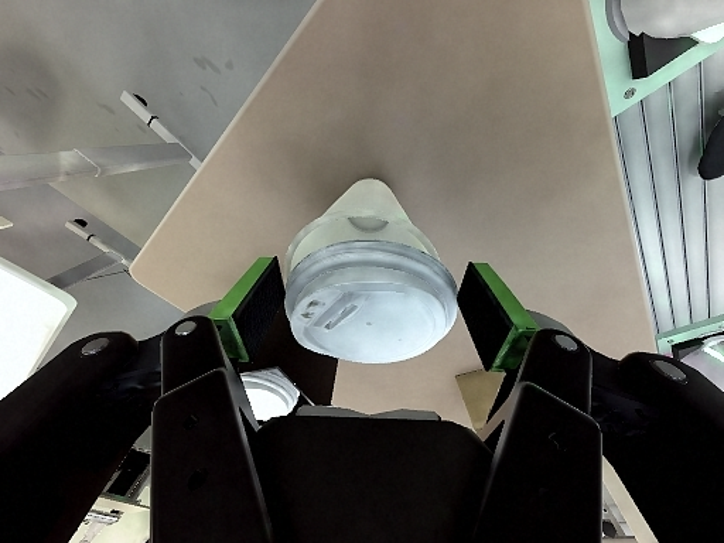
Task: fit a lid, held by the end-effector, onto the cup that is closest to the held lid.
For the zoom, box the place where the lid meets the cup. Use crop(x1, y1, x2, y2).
crop(190, 150, 530, 490)
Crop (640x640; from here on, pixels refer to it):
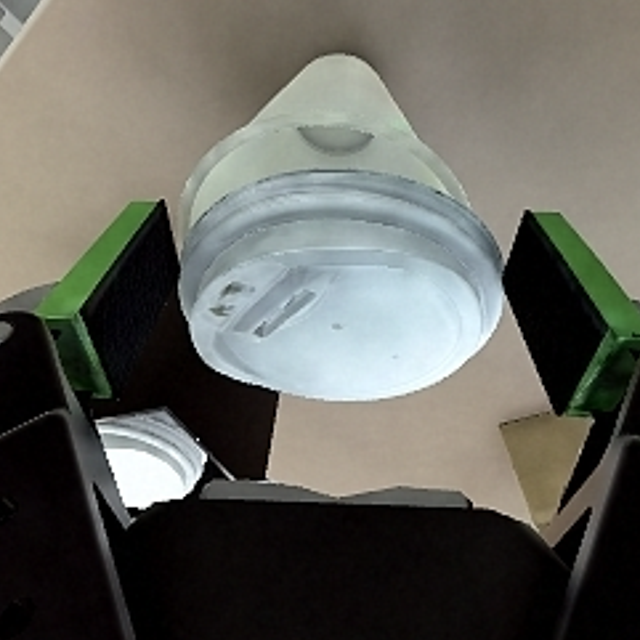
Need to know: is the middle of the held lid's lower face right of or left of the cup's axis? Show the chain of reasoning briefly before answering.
Leading end at (338, 297), cup at (323, 259)
Gap along the axis ≈ 7.6 mm
Pushed straight on, it lands at (339, 280)
Its miss has a component of 17.2 px right
Scale that way ≈ 3.27 px/mm
Offset = 17.2 / 3.27 = 5.3 mm
Answer: right
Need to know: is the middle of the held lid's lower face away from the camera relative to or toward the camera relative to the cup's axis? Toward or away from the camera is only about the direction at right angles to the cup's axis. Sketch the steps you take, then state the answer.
Leading end at (338, 297), cup at (323, 259)
Gap along the axis ≈ 7.6 mm
Pushed straight on, it lands at (339, 280)
Its miss has a component of 19.8 px away from the camera
Scale that way ≈ 2.55 px/mm
Offset = 19.8 / 2.55 = 7.8 mm
Answer: away
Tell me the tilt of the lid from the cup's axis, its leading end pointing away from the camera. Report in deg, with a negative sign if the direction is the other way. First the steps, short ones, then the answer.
Leading end at (338, 297)
10 mm back along its center line: (337, 326)
If it were straight, that would be at (337, 322)
The difference has a component of 4.3 px away from the camera
At about 2.57 px/mm, that's 4.3 / 2.57 = 1.7 mm
Its back end leans asin(1.7 / 10) = 10° that way, so its leading end points toward the camera
Answer: -10
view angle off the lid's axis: 52°
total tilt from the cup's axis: 10°
